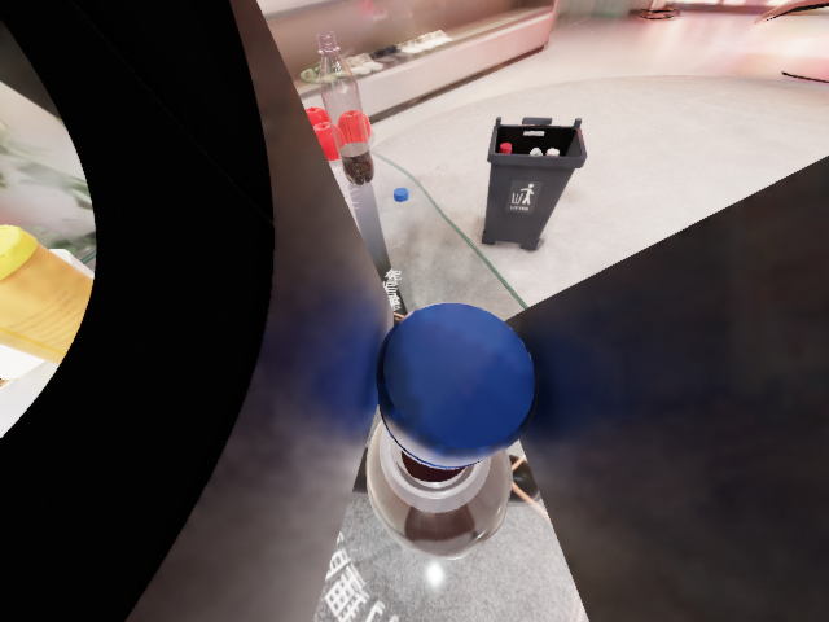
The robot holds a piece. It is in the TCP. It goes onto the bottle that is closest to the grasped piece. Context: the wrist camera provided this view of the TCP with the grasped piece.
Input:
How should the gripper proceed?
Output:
Swing the piece's back end 8° to the left and 3° toward the top of the picture, pivoting on its bottom. Move the piece 3 mm to the left and 7 mm toward the bottom of the picture. Then slide it straight on.
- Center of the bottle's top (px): (432, 430)
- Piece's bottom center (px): (443, 394)
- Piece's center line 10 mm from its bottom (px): (450, 381)
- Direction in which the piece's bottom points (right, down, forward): [-0.05, 0.54, 0.84]

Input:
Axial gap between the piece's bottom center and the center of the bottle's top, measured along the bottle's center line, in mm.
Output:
Unclear when looking along the axis: probably 3 to 14 mm. A side view would help.
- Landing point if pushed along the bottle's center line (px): (443, 403)
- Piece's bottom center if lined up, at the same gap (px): (431, 424)
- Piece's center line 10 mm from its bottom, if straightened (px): (443, 379)
